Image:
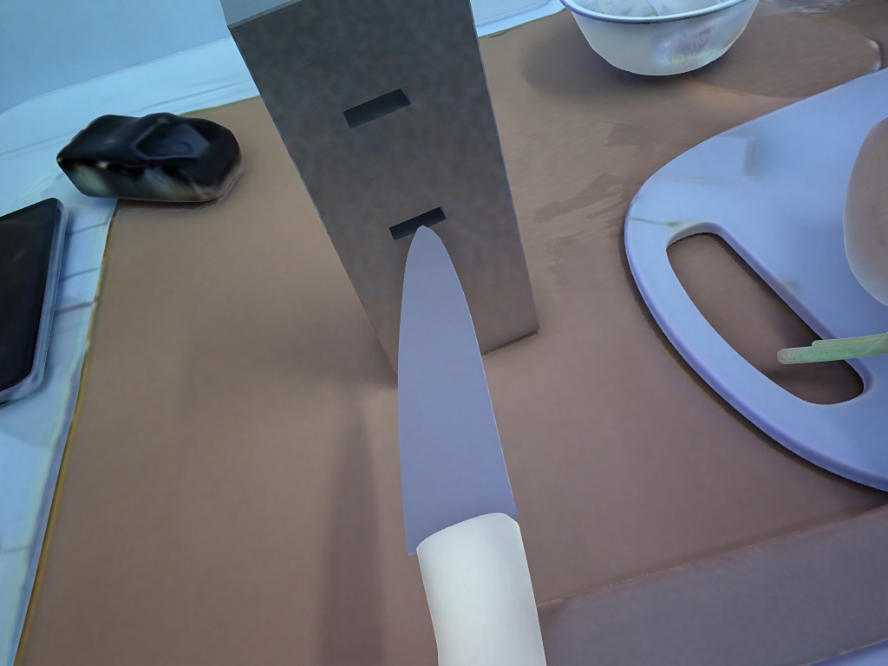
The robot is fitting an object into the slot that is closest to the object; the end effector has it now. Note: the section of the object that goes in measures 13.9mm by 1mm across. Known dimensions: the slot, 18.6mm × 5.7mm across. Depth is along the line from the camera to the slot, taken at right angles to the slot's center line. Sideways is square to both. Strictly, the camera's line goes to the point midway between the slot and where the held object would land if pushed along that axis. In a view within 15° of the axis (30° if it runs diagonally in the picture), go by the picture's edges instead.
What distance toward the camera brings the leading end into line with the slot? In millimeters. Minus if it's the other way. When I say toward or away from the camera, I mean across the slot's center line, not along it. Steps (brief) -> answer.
Leading end at [421, 226], slot at [418, 223]
Gap along the axis ≈ 15.6 mm
Pushed straight in, it lands at [407, 200]
Its miss has a component of 26.0 px toward the camera
Scale that way ≈ 2.6 px/mm
Offset = 26.0 / 2.6 = 10.0 mm
Answer: -10.0
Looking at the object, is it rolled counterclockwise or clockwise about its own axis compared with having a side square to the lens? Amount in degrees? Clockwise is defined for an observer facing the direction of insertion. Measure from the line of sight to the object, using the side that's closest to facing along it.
19 degrees counterclockwise
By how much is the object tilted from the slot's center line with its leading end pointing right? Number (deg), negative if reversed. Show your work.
Leading end at [421, 226]
50 mm back along its center line: [437, 344]
If it were straight, that would be at [480, 337]
The difference has a component of 41.3 px left
At about 4.1 px/mm, that's 41.3 / 4.1 = 10.1 mm
Its back end leans asin(10.1 / 50) = 12° that way, so its leading end points right
Answer: 12
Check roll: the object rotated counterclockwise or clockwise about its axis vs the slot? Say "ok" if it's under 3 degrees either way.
Counterclockwise
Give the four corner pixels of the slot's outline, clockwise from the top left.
[388, 227], [442, 205], [446, 219], [394, 241]
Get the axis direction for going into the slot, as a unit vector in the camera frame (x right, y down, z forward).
[-0.31, -0.65, 0.69]
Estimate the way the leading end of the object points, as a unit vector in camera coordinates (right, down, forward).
[-0.10, -0.68, 0.72]
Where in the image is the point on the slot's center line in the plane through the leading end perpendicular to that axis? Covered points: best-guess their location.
[432, 250]
